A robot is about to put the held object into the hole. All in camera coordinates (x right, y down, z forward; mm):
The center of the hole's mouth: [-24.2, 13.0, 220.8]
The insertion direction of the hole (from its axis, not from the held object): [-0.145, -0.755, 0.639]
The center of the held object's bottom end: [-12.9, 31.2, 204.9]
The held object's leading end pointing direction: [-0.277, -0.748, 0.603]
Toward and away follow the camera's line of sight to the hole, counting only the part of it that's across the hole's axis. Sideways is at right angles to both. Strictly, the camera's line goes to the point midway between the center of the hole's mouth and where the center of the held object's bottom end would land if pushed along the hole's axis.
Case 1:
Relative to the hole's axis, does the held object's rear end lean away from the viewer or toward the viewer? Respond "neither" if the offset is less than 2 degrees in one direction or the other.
neither

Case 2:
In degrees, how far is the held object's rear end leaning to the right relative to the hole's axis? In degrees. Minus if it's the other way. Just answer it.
8

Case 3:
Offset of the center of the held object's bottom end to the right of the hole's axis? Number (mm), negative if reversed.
7.6
